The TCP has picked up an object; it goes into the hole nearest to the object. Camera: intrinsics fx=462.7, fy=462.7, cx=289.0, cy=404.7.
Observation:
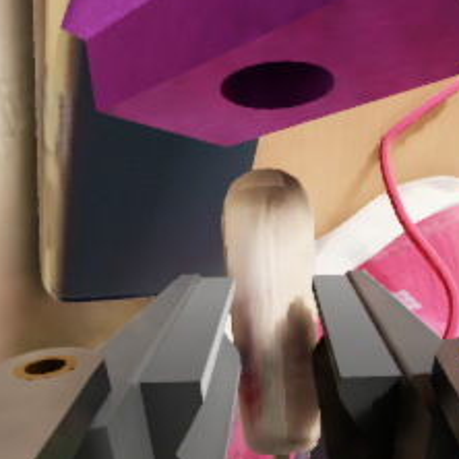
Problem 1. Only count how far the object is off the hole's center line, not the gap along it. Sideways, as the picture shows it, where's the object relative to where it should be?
Too far left

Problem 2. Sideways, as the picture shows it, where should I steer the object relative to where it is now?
Further right

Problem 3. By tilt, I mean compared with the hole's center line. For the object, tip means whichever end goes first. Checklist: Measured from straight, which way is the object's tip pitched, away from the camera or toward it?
The tip is pitched 7° away from the camera.

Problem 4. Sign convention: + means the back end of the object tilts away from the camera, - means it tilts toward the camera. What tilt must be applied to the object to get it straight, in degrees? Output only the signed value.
+7

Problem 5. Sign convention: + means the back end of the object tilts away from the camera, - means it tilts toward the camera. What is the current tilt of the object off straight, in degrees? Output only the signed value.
-7

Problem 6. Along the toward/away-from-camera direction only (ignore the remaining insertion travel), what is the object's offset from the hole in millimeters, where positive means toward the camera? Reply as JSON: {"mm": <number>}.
{"mm": 5.5}

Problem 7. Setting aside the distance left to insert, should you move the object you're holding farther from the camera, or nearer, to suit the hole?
Farther

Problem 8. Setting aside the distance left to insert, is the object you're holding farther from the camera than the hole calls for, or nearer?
Nearer
